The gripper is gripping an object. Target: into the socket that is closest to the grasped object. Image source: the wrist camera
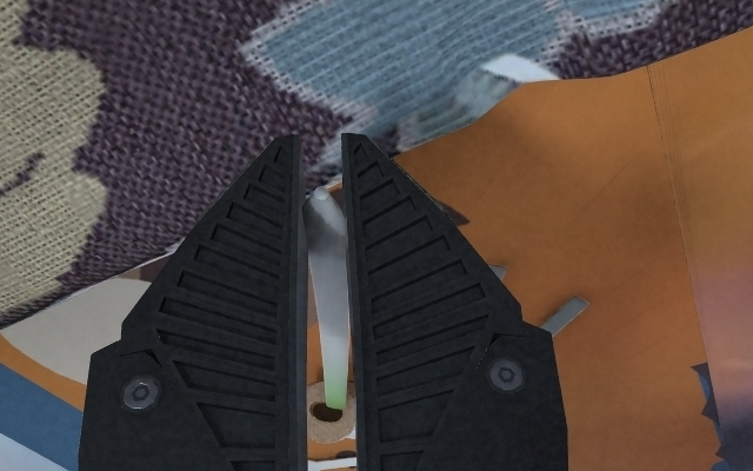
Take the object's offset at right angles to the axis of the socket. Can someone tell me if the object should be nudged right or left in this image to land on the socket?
It should be nudged left.
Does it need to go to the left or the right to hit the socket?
left
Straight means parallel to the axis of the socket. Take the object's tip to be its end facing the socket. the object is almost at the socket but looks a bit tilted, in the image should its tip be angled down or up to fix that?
its tip should be angled up.
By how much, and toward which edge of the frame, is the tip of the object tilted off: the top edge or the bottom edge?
8° toward the bottom edge
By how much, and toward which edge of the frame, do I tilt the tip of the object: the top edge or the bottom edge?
8° toward the top edge
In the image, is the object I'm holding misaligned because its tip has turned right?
No
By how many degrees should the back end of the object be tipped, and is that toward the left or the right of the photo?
2°, toward the left.
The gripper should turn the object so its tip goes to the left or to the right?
So the tip goes to the right.
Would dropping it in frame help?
Yes
